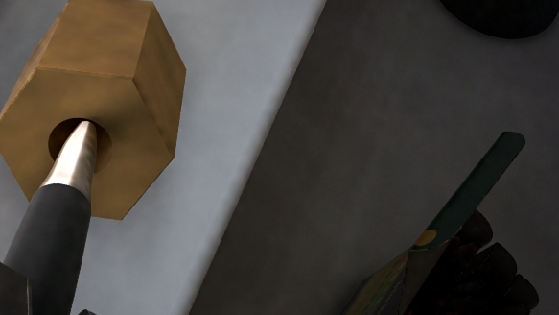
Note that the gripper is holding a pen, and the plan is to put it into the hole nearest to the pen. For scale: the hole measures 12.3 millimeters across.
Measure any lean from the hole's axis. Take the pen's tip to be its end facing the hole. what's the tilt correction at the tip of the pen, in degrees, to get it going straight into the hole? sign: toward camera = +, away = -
-6°
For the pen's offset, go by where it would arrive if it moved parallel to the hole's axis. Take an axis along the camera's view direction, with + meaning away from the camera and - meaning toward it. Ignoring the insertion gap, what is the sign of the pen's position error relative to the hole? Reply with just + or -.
-
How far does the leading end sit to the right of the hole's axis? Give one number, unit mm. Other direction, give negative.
0.1
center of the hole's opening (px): (80, 147)
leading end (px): (86, 128)
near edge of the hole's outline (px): (89, 119)
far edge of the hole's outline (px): (71, 173)
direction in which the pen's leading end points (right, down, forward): [0.18, -0.50, 0.85]
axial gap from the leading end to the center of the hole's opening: 1.2 mm
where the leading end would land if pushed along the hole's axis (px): (87, 125)
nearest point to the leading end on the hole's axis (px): (79, 150)
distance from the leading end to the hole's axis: 4.9 mm
